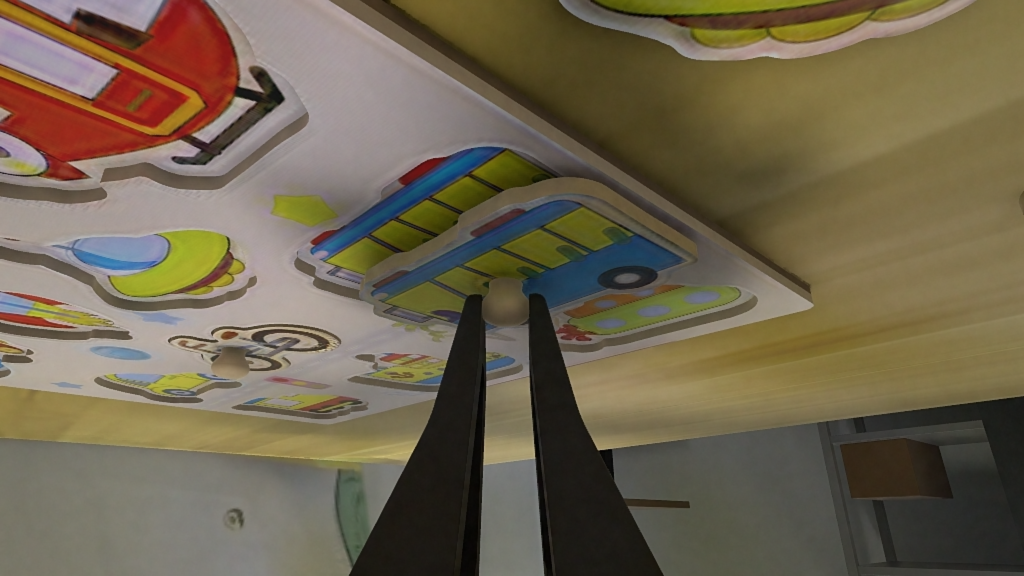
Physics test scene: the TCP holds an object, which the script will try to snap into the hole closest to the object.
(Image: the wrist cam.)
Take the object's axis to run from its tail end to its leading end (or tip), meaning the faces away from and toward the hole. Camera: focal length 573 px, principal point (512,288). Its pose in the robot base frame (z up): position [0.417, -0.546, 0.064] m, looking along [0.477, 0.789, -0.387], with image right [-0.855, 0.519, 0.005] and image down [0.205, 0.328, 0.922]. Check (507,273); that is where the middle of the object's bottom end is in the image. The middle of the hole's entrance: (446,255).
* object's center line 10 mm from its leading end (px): (507,312)
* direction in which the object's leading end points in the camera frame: [0.00, -0.92, 0.39]
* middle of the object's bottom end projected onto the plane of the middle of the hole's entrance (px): (507,264)
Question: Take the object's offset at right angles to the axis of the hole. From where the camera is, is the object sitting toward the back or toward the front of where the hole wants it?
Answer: back
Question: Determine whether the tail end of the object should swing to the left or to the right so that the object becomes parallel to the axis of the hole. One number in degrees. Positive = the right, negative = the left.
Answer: 0
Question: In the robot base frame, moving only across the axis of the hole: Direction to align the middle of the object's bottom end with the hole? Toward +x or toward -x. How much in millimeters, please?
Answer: 9.4 mm +x
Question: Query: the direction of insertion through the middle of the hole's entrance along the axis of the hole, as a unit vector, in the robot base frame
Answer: [0.00, 0.00, -1.00]
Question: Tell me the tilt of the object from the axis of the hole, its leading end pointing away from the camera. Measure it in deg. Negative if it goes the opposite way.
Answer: 0
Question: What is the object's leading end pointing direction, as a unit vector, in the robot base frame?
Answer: [0.00, 0.00, -1.00]
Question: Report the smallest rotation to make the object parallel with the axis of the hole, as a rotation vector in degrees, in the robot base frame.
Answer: [0, 0, 0]
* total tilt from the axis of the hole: 0°
